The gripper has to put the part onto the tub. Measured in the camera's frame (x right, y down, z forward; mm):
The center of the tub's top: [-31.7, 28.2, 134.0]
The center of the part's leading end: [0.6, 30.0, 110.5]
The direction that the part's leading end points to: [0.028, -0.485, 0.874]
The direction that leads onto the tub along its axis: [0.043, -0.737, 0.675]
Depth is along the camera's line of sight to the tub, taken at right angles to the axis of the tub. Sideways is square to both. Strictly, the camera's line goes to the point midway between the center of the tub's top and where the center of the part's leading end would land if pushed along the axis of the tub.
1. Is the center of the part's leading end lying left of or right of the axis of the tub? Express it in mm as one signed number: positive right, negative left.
30.0

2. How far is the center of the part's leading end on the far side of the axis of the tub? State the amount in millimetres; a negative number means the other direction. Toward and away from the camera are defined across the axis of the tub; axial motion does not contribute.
-21.3

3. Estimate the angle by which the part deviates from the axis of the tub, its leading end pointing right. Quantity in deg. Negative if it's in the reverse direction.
2

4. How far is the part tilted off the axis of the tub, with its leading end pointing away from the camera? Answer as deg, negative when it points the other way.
18
